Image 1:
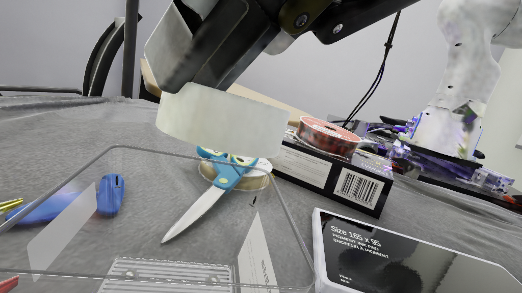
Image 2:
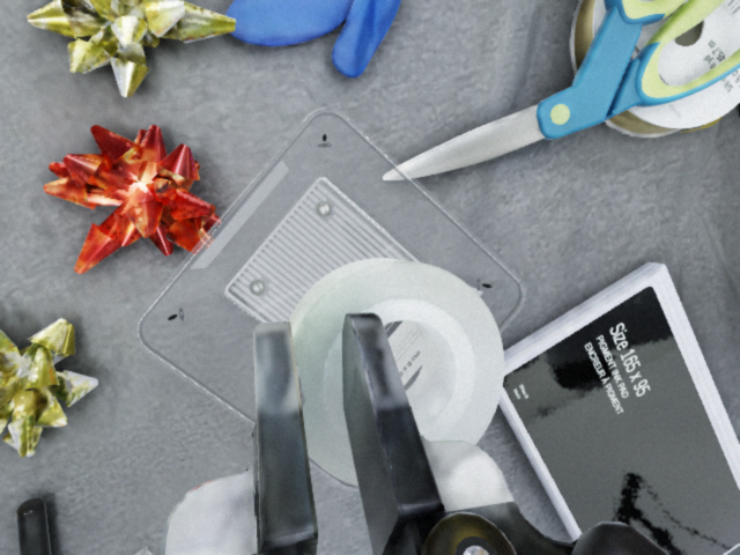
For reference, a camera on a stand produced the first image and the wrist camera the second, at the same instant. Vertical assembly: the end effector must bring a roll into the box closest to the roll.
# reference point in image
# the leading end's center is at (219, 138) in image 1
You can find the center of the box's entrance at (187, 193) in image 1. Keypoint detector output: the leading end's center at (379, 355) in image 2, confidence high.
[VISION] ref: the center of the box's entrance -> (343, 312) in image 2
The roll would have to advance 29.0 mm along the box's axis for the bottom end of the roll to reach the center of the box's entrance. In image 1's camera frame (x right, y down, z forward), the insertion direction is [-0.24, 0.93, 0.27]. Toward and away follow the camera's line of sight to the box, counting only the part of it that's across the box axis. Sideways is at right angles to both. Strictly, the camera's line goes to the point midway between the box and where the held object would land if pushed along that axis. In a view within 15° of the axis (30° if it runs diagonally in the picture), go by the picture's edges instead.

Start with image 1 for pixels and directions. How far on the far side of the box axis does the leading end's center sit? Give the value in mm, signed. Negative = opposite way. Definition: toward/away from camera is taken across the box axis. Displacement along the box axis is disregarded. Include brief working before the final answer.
Image 1: leading end at (219, 138), box at (187, 193)
Image 2: leading end at (379, 355), box at (343, 312)
Let g be the gap along the axis, d the offset away from image 1's camera, and s the offset to the right in image 1
s ≈ 9.0 mm
In image 1 it looks 25.4 mm out along the axis: 0.87 g + 0.49 d - 0.02 s = 25.4
In image 2 it looks 4.7 mm across the axis (right is positive): 0.89 d + 0.46 s = 4.7
Solving: g = 29.0 mm, d = 0.6 mm
Answer: 0.6
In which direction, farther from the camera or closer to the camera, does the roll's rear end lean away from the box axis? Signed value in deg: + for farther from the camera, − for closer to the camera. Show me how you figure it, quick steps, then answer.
If it were straight, the roll would be seen about 74° from end-on
It's seen about 80° from end-on
Its rear end leans 80 - 74 = 6° farther from the camera, so its leading end points closer to the camera
Answer: 6
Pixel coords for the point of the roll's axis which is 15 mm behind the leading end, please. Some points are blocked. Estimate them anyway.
(228, 104)
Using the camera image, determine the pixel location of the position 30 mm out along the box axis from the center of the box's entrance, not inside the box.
(199, 132)
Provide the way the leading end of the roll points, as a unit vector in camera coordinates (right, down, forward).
[-0.27, 0.95, 0.17]
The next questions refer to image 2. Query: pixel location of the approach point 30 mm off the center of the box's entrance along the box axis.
(353, 337)
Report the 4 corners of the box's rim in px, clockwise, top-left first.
(325, 103), (529, 293), (358, 494), (129, 335)
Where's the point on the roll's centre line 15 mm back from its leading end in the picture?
(396, 372)
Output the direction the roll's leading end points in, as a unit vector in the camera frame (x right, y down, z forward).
[-0.25, -0.09, 0.96]
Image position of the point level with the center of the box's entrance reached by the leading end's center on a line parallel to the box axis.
(364, 328)
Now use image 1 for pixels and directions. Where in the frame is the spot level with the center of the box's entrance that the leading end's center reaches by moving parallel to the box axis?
(207, 196)
